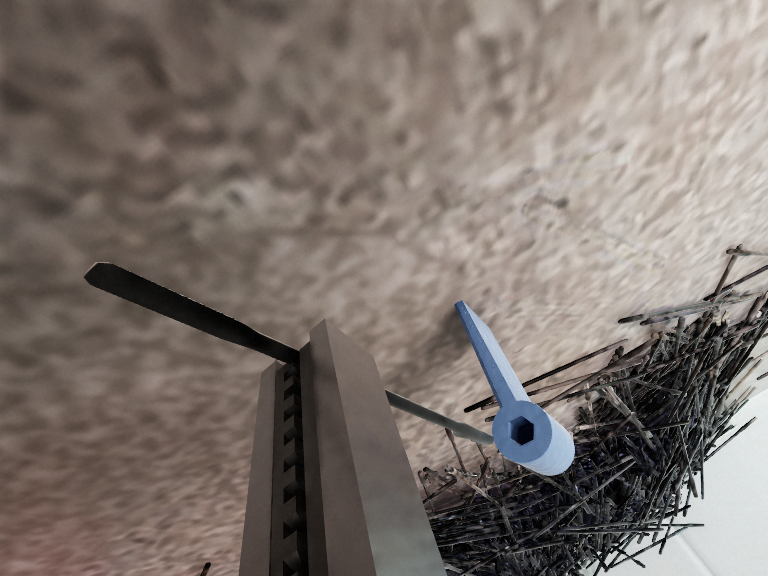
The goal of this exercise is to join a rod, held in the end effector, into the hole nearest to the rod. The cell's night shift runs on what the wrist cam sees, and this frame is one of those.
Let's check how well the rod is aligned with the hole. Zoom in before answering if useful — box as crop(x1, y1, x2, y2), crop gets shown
crop(430, 380, 560, 510)
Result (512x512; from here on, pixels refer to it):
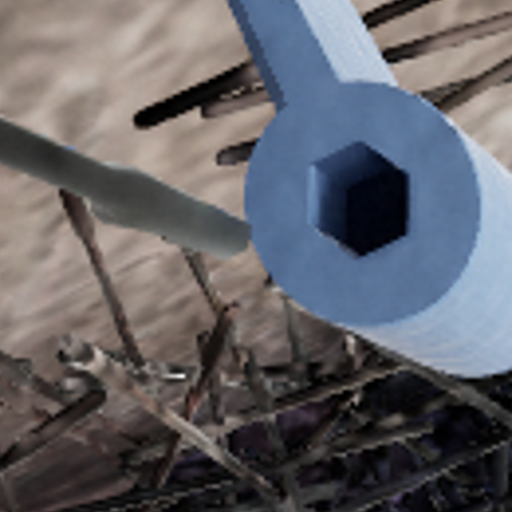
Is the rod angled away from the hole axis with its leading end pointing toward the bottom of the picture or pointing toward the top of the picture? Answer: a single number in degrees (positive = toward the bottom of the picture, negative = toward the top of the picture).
-1
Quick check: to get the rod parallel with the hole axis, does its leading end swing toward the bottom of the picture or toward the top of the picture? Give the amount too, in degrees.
1 deg down
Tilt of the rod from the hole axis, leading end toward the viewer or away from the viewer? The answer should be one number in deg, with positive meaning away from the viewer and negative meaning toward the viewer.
+1
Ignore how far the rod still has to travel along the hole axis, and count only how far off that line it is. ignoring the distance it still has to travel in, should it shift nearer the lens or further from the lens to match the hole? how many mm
nearer the lens, 2.2 mm
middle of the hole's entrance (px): (357, 198)
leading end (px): (236, 240)
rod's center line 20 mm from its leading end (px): (132, 195)
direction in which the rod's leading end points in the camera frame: [0.55, 0.42, 0.72]
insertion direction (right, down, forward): [0.55, 0.45, 0.71]
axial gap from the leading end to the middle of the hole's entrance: 13.8 mm
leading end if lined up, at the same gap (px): (303, 163)
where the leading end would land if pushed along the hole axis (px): (294, 269)
